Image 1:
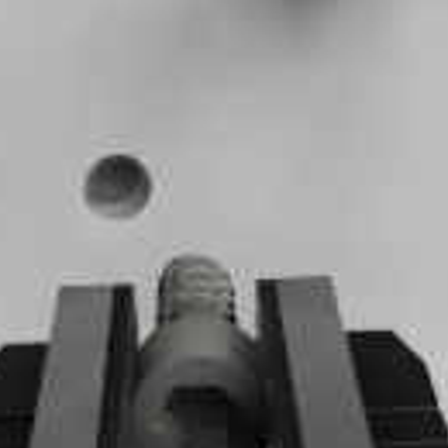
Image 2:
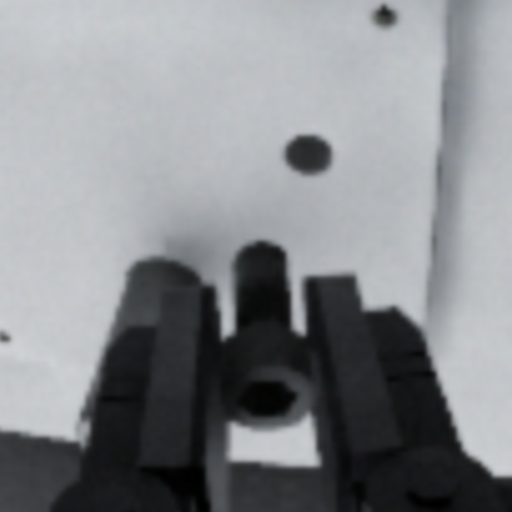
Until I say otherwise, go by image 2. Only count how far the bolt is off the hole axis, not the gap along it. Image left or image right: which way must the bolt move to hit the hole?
Image right

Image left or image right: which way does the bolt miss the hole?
Image left

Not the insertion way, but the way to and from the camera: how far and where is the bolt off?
3.5 mm too close to the camera

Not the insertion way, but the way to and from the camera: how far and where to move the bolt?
3.5 mm farther from the camera

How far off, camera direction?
3.5 mm too close to the camera.

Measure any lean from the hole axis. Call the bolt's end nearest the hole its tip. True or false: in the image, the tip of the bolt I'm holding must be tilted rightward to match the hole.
True

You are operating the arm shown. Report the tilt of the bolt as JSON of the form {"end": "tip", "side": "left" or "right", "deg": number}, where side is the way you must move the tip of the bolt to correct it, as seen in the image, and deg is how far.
{"end": "tip", "side": "right", "deg": 10}

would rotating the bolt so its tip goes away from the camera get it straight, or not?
no
